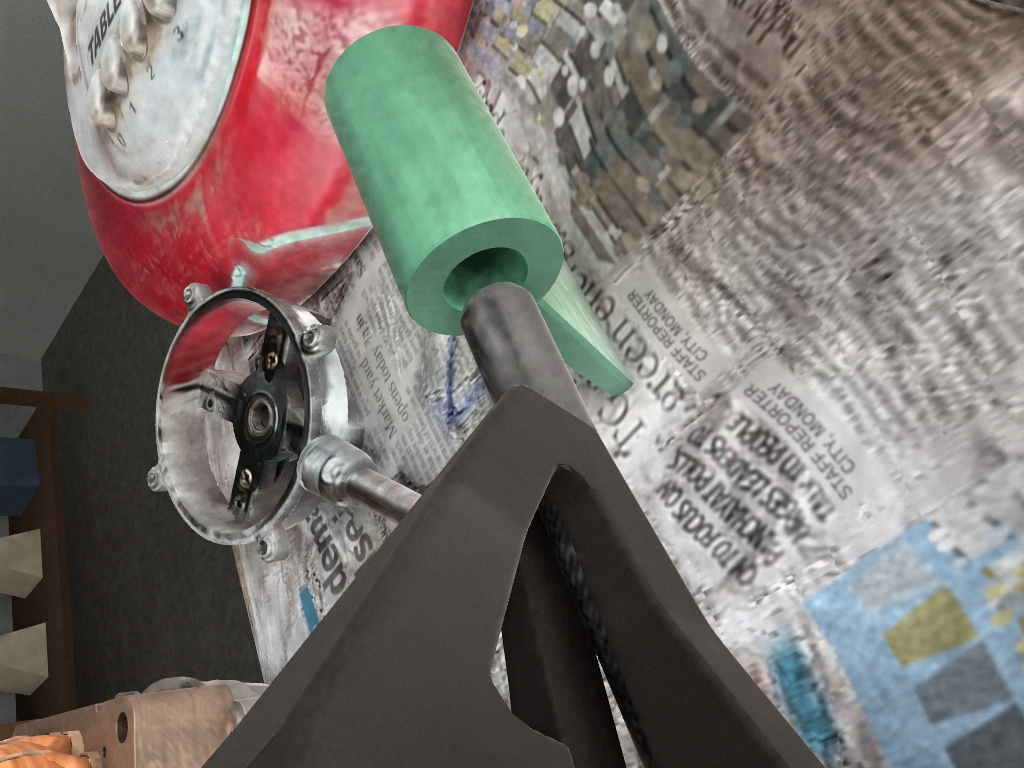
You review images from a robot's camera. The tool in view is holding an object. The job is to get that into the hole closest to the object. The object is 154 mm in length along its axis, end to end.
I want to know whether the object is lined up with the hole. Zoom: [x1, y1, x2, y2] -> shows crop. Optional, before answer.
[340, 140, 560, 360]
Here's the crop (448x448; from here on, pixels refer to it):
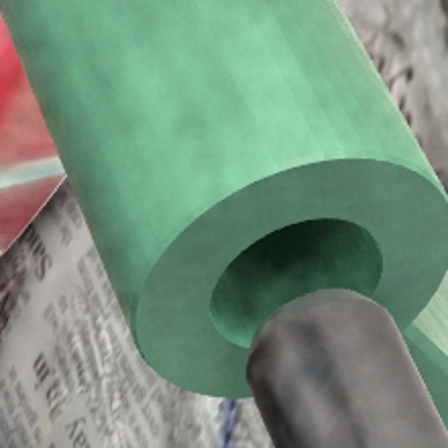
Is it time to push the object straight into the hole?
Not yet. Swing the object's back end 4° closer to the camera, pivoting on its leading end. Shift the object 2.2 mm farther from the camera. Then slide it straight in.
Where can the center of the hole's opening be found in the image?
(298, 286)
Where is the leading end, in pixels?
(310, 329)
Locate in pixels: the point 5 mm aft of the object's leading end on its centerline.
(333, 378)
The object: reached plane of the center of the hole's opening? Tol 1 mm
No
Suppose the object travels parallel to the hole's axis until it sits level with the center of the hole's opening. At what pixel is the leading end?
(285, 275)
